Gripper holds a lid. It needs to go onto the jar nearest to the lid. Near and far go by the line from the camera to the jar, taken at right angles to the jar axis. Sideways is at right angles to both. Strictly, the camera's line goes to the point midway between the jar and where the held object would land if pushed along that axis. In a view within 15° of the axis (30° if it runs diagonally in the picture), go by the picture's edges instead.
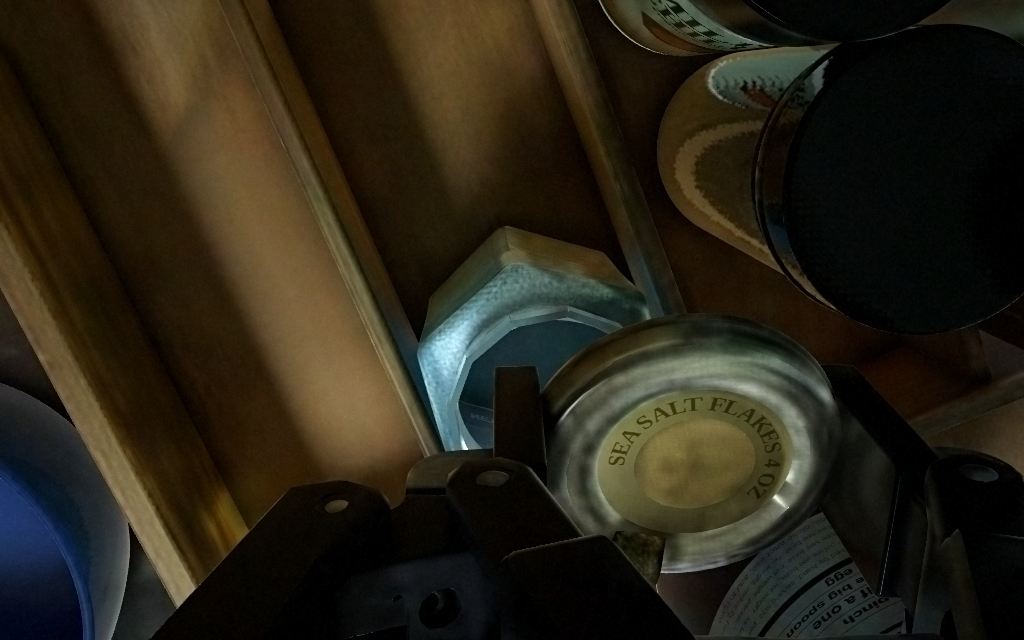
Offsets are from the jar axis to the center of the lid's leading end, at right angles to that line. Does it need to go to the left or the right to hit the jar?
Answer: left
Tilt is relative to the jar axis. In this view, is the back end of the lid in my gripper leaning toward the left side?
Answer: Yes
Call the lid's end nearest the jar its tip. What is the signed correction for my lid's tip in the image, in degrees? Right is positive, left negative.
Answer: -10°
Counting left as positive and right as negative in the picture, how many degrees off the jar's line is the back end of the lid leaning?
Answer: 10°
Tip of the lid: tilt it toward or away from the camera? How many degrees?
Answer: Away, 18°
